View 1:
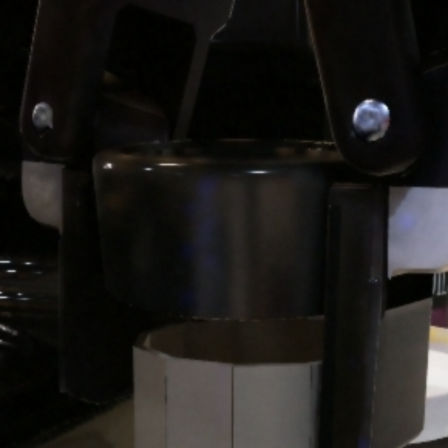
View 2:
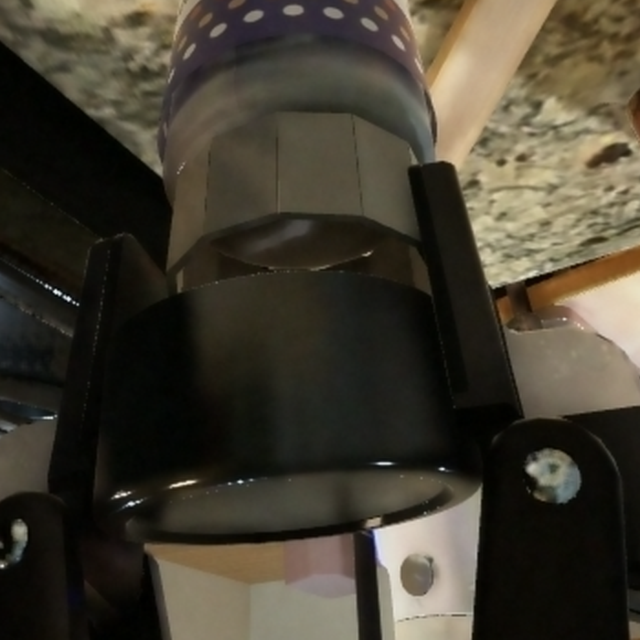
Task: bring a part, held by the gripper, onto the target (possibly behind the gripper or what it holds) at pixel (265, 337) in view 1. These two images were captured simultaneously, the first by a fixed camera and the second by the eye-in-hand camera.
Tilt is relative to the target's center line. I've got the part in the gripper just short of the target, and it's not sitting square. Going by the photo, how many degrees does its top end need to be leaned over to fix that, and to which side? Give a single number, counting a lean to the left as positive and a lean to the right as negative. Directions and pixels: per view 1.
-3°
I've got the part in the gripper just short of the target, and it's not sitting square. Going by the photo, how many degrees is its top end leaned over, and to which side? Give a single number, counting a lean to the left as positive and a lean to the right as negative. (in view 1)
3°
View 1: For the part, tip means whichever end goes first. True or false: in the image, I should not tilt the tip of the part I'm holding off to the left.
False
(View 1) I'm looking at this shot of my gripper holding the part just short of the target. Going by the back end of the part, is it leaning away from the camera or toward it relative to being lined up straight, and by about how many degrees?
Toward the camera, 6°
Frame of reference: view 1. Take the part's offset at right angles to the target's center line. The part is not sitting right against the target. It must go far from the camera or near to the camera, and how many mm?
Near to the camera, by 2.8 mm.
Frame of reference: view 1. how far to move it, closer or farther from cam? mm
closer, 2.8 mm
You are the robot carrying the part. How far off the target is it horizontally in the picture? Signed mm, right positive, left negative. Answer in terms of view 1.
-1.6 mm
